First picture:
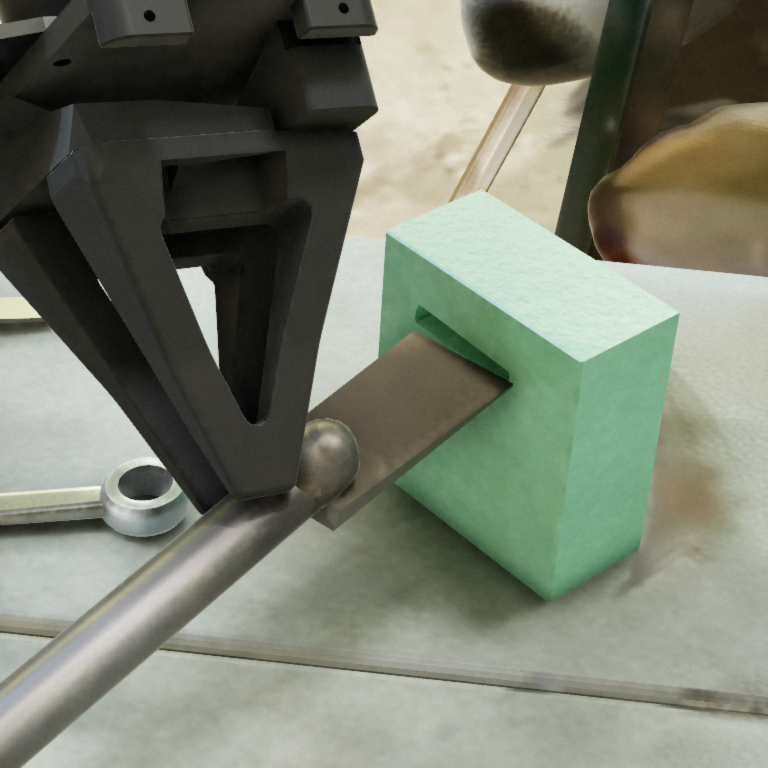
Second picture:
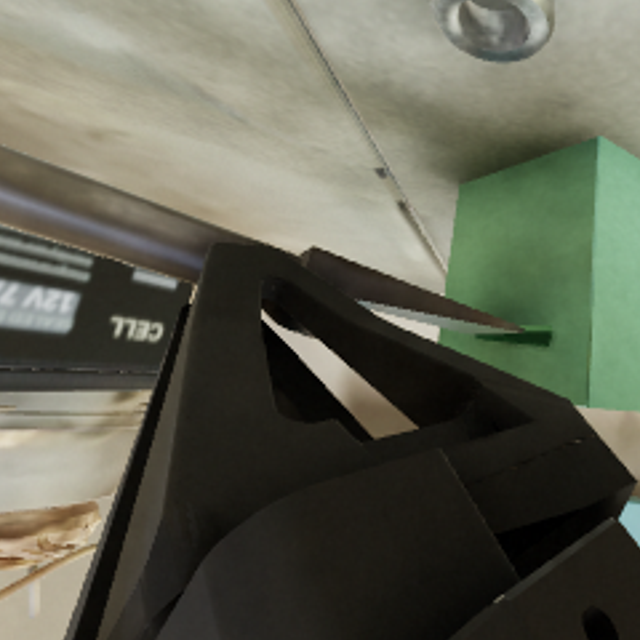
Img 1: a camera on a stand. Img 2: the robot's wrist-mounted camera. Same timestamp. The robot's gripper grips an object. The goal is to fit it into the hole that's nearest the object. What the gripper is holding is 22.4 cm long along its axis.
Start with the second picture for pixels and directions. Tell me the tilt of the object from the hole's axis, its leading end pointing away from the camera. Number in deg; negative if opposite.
-9.4
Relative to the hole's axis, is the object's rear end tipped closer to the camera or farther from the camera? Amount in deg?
Farther, 9.4°
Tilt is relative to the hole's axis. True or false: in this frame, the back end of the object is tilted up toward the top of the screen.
True
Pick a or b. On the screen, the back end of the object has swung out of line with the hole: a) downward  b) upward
b
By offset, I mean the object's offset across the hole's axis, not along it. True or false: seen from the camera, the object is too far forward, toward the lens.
False
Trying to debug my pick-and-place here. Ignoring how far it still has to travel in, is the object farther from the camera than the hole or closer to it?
Farther
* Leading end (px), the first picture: (462, 357)
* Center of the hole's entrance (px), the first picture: (461, 344)
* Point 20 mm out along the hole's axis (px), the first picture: (399, 373)
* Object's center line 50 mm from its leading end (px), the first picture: (323, 473)
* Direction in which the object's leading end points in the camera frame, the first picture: [0.65, -0.53, 0.55]
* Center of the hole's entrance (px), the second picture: (510, 335)
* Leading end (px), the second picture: (494, 332)
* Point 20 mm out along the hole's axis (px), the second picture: (457, 325)
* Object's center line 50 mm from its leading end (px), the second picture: (333, 279)
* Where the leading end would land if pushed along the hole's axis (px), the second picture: (502, 333)
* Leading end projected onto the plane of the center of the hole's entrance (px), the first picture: (472, 353)
